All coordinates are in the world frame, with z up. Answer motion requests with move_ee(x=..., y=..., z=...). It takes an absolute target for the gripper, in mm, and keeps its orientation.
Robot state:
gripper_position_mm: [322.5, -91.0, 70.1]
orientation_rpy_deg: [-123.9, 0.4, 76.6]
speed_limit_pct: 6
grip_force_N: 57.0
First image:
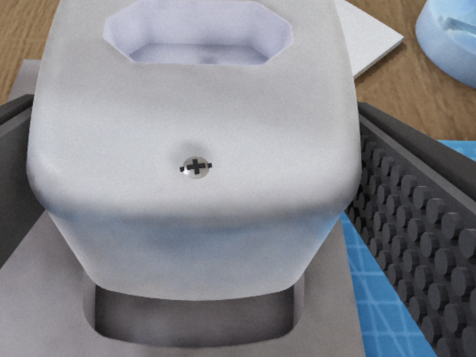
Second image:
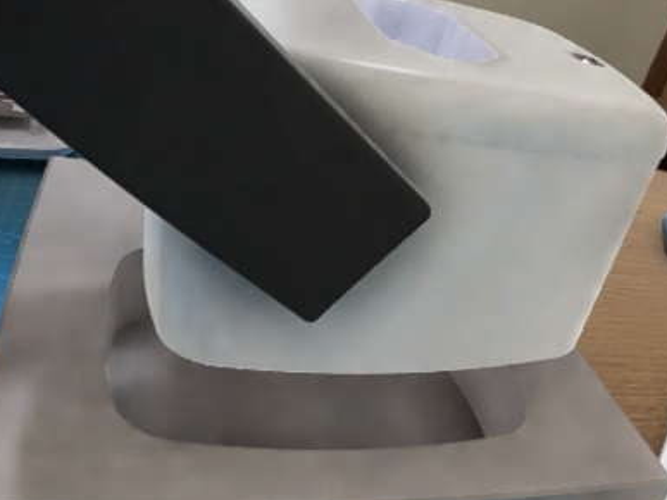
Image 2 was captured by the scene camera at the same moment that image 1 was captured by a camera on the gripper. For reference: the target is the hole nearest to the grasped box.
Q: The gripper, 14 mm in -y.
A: move_ee(x=322.5, y=-105.0, z=70.1)
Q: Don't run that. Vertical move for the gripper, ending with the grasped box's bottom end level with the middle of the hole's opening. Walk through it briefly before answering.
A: Now at [322.5, -91.0, 70.1]
Move by [0.0, 0.0, -15.0]
x: 322.5 + 0.0 = 322.5
y: -91.0 + 0.0 = -91.0
z: 70.1 - 15.0 = 55.1
Final answer: move_ee(x=322.5, y=-91.0, z=55.1)
